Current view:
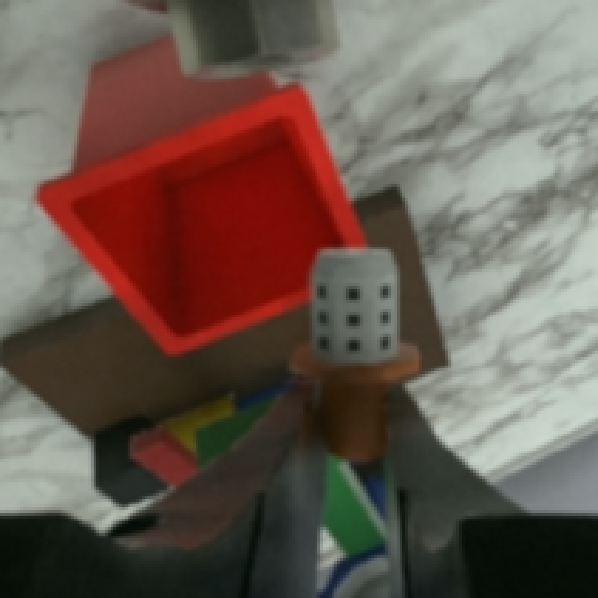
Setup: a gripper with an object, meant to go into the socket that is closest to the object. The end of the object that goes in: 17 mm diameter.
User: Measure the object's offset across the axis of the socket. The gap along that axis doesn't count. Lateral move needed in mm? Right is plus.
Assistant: -9.6 mm
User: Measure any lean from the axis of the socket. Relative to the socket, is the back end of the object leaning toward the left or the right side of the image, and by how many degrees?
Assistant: Toward the left side, 10 degrees
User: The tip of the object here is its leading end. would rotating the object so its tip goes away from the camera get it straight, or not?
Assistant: no
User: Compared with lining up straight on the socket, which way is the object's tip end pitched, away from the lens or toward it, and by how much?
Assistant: Away from the lens, 4°
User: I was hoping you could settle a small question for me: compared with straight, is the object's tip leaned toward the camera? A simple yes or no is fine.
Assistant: No
